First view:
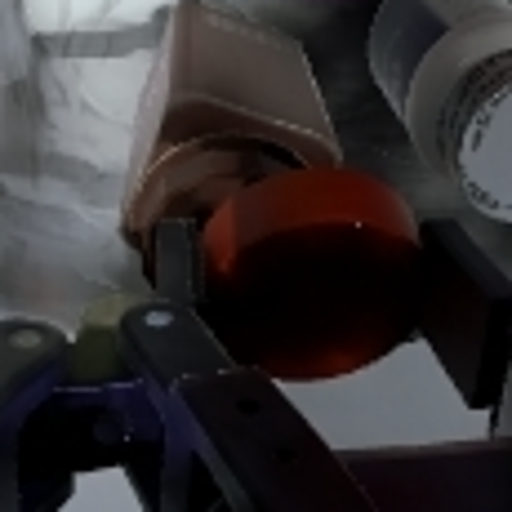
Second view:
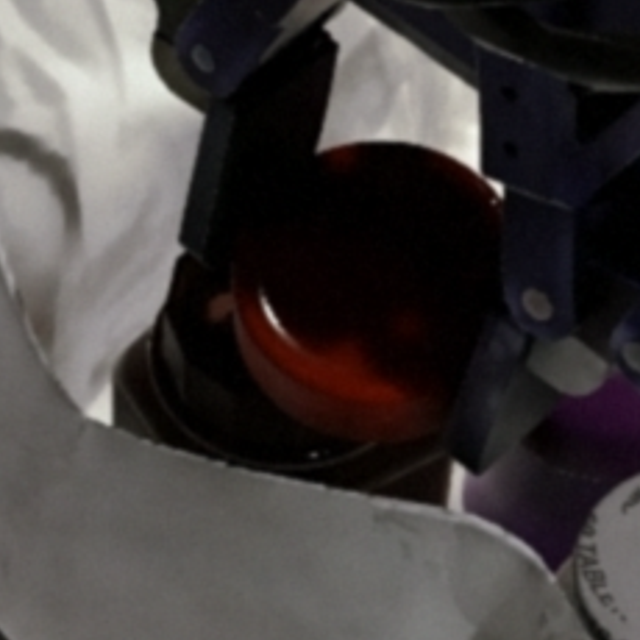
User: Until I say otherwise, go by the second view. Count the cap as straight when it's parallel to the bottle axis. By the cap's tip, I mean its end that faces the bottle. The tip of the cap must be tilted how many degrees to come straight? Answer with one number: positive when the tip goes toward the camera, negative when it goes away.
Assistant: +10°
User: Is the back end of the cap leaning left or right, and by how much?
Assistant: Left, 4°
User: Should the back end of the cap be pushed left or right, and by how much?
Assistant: Right, 4°
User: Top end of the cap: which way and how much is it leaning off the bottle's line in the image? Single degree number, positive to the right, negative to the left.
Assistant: -4°
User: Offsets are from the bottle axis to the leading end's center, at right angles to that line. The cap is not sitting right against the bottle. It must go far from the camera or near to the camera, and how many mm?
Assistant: Far from the camera, by 5.1 mm.
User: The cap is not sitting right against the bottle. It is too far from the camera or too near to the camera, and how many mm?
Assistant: Too near to the camera, by 5.1 mm.
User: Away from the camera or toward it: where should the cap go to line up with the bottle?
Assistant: Away from it
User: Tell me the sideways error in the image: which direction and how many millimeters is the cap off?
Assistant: Right, 13.8 mm
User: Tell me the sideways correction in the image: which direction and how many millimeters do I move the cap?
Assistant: Left, 13.8 mm
